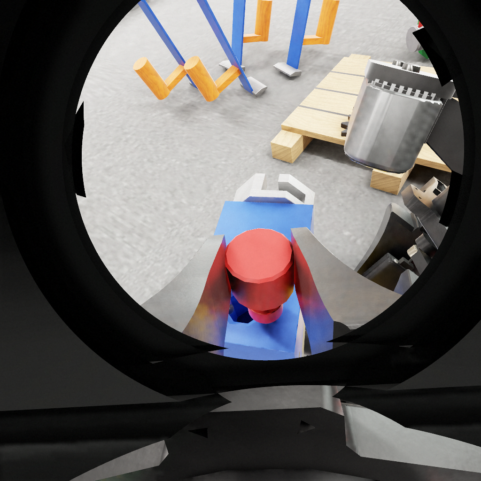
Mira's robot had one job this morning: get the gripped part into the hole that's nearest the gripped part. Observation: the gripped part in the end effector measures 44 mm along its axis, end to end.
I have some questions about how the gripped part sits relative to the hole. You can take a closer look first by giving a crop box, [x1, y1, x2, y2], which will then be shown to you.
[160, 240, 330, 410]
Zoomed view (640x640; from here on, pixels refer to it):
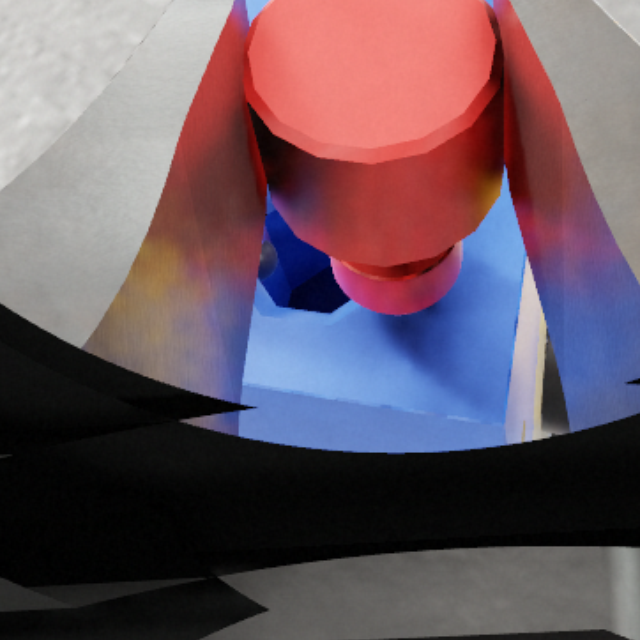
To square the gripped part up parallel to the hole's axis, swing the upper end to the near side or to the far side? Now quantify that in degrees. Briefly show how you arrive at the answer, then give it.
Lower end at (398, 271)
30 mm back along its center line: (380, 129)
If it were straight, that would be at (364, 144)
The difference has a component of 10.0 px to the far side
At about 7.98 px/mm, that's 10.0 / 7.98 = 1.3 mm
Its upper end leans asin(1.3 / 30) = 2° that way, so its lower end points to the near side
Answer: near side, 2°
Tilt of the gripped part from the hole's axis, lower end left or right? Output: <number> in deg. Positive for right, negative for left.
-4
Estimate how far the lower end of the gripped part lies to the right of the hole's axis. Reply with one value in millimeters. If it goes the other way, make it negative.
+8.9
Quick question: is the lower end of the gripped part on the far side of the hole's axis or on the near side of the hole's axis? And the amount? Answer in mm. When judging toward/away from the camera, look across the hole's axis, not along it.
near side, 8.7 mm
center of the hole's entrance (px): (315, 241)
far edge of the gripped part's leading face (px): (382, 226)
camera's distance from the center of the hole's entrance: 16.9 cm
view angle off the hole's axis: 29°
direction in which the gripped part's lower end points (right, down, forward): [0.12, 0.66, 0.74]
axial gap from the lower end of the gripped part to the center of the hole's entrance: 2.1 mm
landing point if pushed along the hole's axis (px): (400, 278)
